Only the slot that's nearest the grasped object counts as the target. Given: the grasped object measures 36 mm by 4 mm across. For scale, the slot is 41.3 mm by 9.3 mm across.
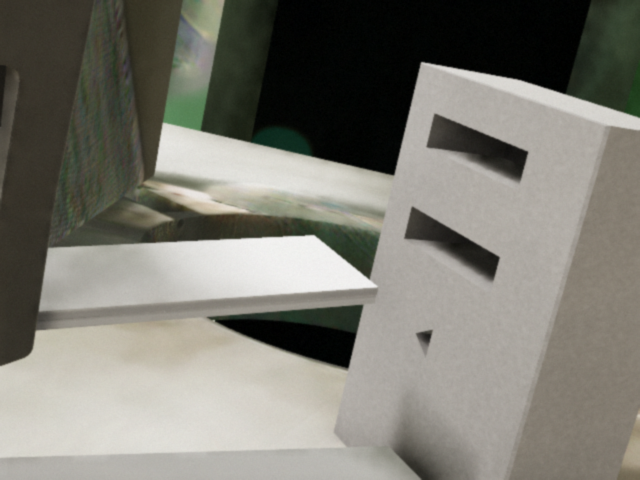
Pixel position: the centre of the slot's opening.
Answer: (448, 247)
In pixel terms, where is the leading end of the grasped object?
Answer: (343, 267)
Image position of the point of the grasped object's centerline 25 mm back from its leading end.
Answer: (246, 273)
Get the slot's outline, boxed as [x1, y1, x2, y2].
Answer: [403, 206, 500, 294]
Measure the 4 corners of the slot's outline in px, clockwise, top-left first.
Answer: (411, 206), (500, 257), (490, 294), (403, 238)
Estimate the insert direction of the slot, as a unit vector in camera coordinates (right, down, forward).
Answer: [0.88, 0.07, 0.47]
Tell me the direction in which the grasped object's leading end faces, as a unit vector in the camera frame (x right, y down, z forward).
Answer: [0.91, -0.04, 0.42]
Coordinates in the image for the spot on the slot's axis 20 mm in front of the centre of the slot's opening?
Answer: (381, 241)
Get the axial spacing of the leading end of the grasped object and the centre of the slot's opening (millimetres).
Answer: 29
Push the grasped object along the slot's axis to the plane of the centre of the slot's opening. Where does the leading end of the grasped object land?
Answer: (441, 273)
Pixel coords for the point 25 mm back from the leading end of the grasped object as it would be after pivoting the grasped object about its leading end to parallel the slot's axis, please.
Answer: (249, 261)
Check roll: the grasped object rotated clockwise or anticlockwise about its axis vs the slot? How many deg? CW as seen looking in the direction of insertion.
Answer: 0.5° clockwise
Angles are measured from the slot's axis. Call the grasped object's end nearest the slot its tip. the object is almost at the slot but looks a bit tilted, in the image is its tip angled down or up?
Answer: its tip is angled up.
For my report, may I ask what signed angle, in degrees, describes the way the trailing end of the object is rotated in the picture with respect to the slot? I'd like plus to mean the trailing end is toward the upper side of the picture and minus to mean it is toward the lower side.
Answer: -6.6°
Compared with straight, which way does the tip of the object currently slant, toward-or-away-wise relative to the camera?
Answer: Toward the camera
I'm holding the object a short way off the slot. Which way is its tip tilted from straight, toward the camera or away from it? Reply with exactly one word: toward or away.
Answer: toward
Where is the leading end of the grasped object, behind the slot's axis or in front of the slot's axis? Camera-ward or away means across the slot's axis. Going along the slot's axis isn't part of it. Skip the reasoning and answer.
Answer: Behind
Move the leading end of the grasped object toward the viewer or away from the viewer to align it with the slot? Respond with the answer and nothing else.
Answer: Toward
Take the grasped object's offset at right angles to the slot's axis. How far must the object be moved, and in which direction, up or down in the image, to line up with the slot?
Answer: 7 mm up
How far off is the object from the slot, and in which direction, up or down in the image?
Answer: 7 mm down
